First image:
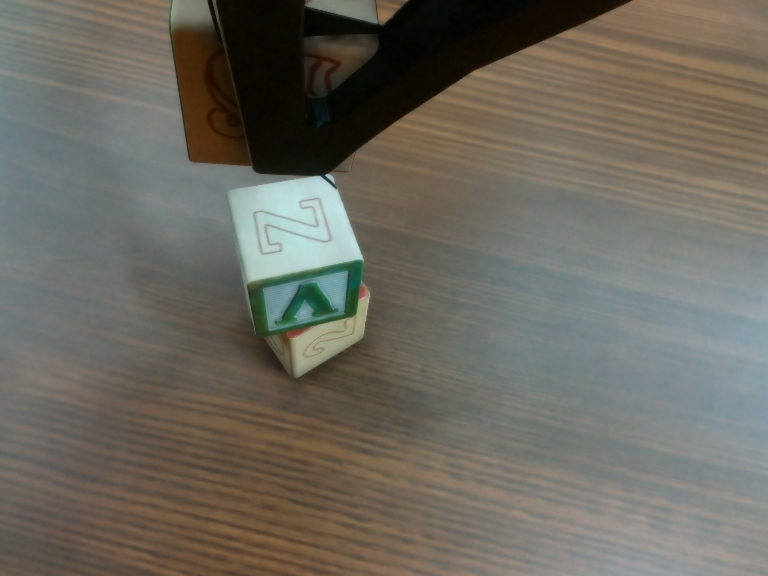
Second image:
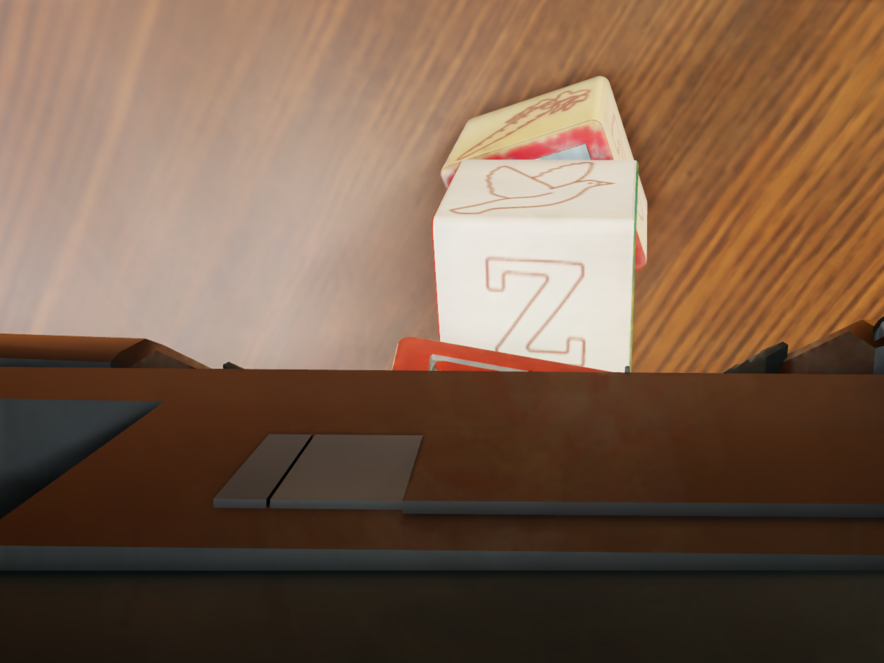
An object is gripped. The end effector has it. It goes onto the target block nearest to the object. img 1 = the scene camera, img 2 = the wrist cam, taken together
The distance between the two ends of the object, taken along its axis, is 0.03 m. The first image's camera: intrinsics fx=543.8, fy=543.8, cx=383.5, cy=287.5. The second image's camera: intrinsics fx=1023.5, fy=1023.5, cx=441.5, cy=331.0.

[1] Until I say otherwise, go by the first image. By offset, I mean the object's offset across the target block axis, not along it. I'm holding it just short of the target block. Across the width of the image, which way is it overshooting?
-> To the left.
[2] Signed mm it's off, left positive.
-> 3.0 mm
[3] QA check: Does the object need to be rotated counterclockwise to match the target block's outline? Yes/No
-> Yes
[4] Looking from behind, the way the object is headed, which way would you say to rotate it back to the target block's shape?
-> Counterclockwise.
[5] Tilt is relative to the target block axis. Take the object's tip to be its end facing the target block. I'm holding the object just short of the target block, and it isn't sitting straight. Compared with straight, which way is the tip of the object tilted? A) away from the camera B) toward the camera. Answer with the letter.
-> A
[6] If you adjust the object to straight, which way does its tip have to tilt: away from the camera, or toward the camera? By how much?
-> Toward the camera, 6.4 degrees
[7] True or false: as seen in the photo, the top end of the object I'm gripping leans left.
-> False
